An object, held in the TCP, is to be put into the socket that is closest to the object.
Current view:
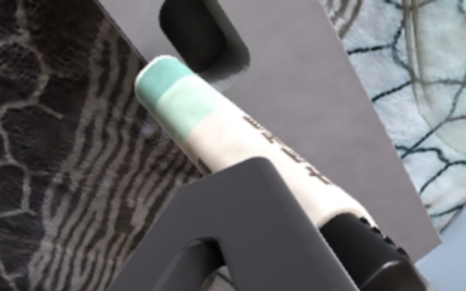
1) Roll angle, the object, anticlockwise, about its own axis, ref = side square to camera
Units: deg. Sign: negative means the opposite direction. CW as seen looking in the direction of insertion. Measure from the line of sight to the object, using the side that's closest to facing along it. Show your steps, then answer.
Across its leading end, its midline runs from (159, 121) to (198, 84)
Square to the camera, that would run from (160, 123) to (196, 83)
So it's rolled about 4° clockwise
So: -4

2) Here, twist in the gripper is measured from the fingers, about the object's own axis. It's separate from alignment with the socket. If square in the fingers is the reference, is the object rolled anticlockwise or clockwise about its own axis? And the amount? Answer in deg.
Anticlockwise, 3°

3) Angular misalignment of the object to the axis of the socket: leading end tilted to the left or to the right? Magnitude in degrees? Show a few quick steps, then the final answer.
Leading end at (178, 103)
50 mm back along its center line: (287, 209)
If it were straight, that would be at (268, 208)
The difference has a component of 19.9 px to the right
At about 6.11 px/mm, that's 19.9 / 6.11 = 3.3 mm
Its tail end leans asin(3.3 / 50) = 4° that way, so its leading end points to the left
So: Left, 4°

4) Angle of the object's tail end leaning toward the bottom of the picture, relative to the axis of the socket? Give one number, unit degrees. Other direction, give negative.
1

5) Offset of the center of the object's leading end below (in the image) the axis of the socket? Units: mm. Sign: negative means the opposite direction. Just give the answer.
12.7

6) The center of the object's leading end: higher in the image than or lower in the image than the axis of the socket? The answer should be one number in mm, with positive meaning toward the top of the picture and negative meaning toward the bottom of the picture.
-12.7

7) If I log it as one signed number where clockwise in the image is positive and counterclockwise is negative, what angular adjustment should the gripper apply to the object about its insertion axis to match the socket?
3°

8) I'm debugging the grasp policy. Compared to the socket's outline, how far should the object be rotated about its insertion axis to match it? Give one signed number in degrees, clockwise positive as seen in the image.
3°

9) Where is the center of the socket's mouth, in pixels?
(206, 40)

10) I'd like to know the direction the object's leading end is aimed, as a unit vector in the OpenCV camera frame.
[-0.37, -0.52, 0.77]

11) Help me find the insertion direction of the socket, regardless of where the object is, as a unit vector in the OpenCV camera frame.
[-0.31, -0.51, 0.80]

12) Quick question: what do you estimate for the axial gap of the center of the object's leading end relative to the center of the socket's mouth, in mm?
1.9 mm

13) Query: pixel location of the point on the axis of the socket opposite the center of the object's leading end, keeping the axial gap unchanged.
(209, 42)

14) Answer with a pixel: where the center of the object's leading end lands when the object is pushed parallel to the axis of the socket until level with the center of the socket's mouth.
(176, 100)
